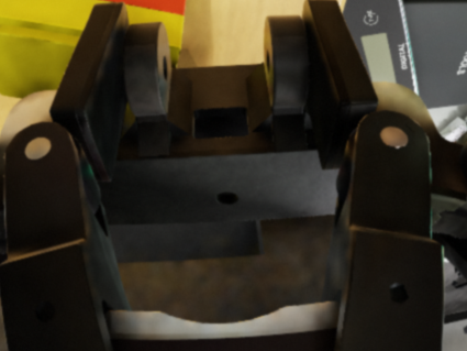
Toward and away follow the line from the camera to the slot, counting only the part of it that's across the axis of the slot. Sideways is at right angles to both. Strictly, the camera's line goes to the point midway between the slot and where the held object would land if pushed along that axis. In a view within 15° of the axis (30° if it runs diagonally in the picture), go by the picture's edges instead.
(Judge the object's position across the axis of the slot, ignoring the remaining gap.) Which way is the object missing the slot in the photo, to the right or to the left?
It's missing it to the right.
